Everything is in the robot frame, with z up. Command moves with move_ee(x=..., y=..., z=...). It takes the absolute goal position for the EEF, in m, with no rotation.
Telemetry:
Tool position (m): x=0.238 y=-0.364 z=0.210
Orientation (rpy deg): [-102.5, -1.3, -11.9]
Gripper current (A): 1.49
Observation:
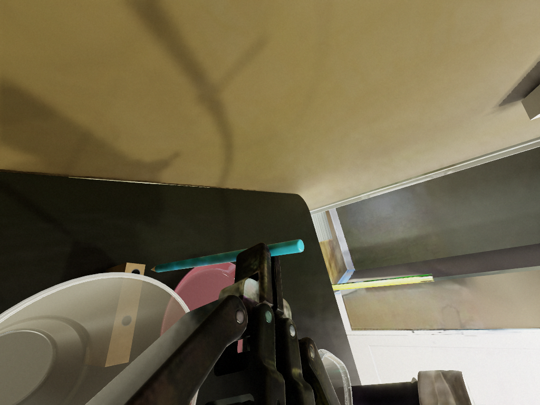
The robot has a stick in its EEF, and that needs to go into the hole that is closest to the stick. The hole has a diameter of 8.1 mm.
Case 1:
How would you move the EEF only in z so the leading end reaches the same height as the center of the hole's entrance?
move_ee(x=0.238, y=-0.364, z=0.190)
